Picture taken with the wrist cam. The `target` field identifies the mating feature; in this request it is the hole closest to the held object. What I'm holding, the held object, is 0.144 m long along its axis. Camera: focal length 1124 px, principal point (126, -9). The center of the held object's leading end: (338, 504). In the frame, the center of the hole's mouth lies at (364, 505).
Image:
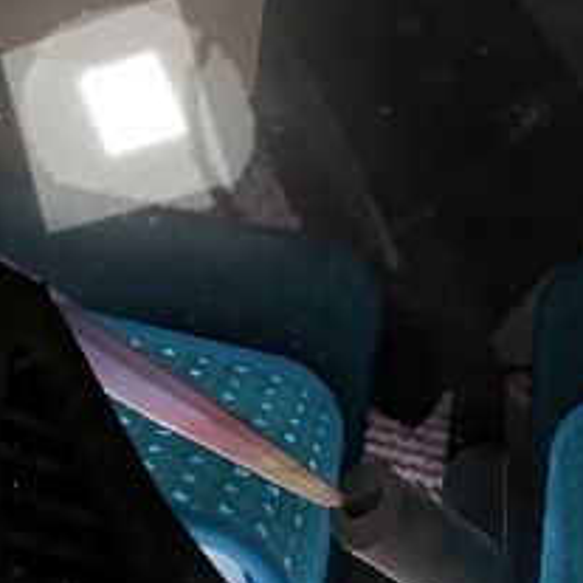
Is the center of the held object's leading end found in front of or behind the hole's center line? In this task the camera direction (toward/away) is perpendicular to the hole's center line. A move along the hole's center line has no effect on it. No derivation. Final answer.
behind
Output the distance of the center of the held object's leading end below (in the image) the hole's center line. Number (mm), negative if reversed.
2.1
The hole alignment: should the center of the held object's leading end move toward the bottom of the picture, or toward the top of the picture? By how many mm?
up, 2.1 mm
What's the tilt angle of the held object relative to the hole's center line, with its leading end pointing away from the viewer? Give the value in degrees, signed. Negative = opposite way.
0
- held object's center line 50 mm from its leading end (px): (125, 369)
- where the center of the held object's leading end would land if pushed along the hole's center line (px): (343, 507)
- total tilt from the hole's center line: 1 deg
